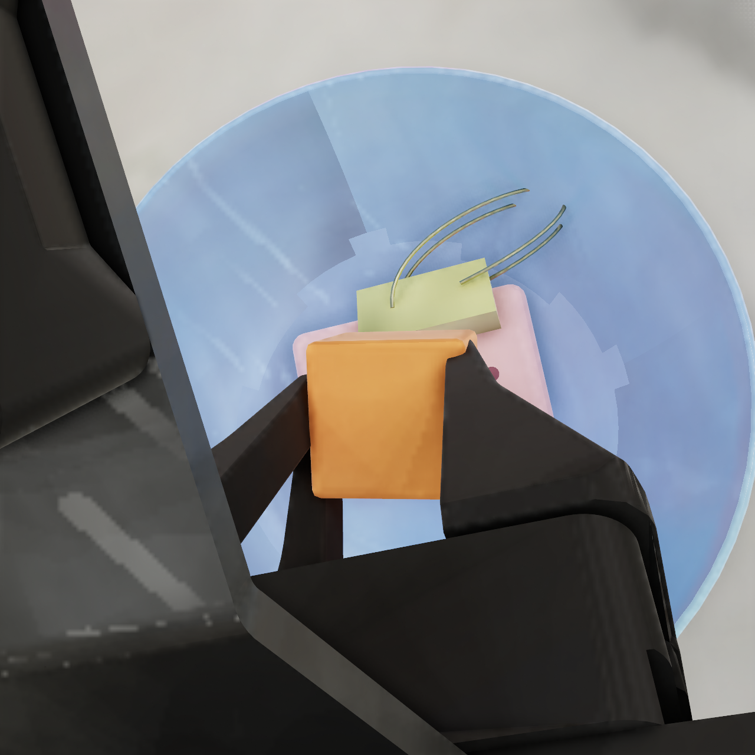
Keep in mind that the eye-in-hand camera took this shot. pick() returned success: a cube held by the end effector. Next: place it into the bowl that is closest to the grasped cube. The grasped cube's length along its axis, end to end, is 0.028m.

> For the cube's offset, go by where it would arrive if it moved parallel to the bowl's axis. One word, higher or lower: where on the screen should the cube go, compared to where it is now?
higher

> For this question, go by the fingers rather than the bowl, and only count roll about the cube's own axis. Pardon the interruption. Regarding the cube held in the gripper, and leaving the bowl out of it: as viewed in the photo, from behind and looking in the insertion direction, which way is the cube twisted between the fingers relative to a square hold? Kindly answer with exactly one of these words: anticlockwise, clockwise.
clockwise

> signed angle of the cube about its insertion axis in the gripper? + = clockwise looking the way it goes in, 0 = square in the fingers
+12°

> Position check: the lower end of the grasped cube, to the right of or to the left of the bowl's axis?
right

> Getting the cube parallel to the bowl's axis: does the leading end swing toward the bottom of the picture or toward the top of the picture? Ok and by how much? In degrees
down, 17°

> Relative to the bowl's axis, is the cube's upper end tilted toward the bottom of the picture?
yes

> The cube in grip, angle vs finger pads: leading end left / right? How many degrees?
0°

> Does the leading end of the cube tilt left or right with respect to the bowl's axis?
right

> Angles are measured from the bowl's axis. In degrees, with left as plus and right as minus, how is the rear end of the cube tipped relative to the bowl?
+2°
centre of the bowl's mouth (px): (387, 391)
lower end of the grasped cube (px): (410, 399)
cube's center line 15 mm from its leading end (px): (397, 410)
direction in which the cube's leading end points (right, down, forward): [0.19, -0.11, 0.97]

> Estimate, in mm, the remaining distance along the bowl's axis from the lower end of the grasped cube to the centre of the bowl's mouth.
Unclear when looking along the axis: about 0 to 19 mm. A look from the side would help.
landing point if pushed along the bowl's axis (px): (414, 404)
